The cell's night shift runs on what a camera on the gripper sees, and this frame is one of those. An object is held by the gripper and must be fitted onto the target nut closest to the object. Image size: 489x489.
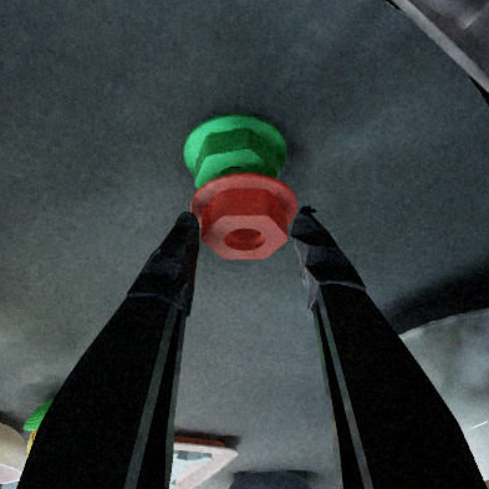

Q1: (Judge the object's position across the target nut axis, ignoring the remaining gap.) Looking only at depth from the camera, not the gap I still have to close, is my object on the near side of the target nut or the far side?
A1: It's on the far side.

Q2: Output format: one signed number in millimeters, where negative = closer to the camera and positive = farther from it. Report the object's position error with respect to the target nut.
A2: 9

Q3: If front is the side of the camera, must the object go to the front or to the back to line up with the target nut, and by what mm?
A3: To the front, 9 mm.

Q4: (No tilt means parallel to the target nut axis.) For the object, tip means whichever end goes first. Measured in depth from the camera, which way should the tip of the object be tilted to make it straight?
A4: Away from the camera

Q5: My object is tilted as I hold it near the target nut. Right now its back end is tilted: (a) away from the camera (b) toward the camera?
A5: a

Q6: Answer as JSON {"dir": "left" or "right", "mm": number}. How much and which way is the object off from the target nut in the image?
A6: {"dir": "right", "mm": 2}

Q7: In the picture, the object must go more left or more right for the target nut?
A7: More left

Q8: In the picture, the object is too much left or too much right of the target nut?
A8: Too much right
